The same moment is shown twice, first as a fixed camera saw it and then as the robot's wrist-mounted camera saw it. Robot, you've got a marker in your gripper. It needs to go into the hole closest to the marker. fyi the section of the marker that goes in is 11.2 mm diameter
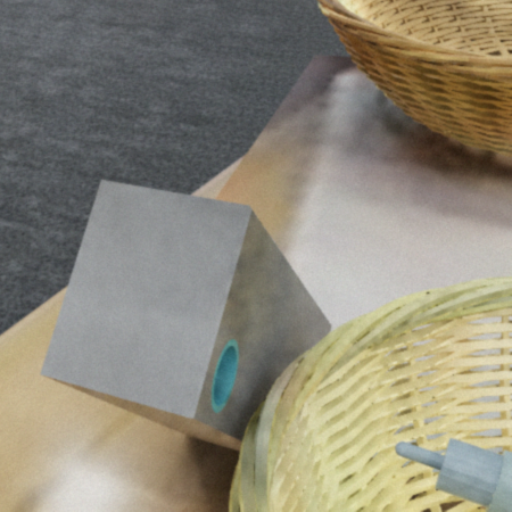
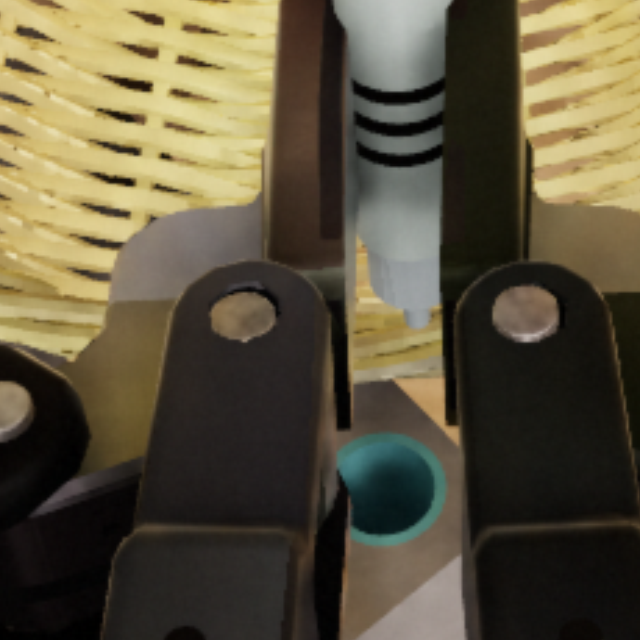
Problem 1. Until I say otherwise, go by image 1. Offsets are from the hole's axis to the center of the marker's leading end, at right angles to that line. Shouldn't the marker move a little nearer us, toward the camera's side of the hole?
No
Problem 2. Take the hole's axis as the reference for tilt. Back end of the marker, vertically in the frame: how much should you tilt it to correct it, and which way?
4.3°, up
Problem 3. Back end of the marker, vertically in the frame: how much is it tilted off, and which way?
4.3°, down
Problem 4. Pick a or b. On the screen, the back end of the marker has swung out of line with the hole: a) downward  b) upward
a
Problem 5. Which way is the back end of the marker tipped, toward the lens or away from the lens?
Away from the lens
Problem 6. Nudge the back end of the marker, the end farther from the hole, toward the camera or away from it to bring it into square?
Toward the camera
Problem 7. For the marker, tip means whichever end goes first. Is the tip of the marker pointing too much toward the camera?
Yes
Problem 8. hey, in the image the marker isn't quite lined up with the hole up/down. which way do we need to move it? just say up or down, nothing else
up
